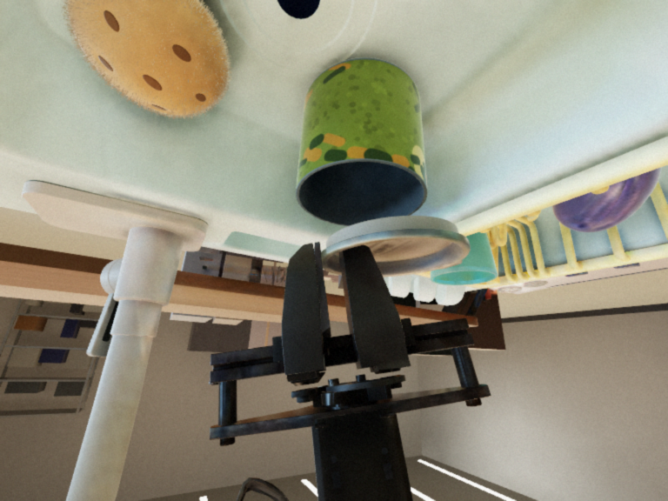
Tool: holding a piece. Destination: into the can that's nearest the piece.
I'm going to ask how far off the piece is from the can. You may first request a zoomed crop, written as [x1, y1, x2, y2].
[180, 30, 510, 360]
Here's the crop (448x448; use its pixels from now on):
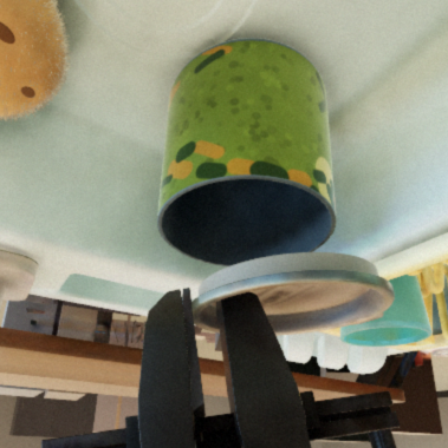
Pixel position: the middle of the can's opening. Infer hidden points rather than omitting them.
(244, 231)
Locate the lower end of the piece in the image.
(286, 287)
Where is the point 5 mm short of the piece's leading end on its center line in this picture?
(287, 302)
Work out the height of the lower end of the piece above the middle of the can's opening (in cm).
2.27 cm
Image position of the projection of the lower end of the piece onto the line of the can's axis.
(244, 289)
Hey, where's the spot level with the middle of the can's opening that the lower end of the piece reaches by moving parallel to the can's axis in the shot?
(284, 228)
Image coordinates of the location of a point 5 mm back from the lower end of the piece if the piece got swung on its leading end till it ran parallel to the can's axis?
(286, 301)
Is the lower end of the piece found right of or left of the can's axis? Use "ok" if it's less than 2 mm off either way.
right
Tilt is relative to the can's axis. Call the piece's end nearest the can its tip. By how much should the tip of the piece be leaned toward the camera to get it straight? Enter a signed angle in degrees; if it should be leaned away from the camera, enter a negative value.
-3°
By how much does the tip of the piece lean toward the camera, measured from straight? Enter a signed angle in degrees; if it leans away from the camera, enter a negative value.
3°
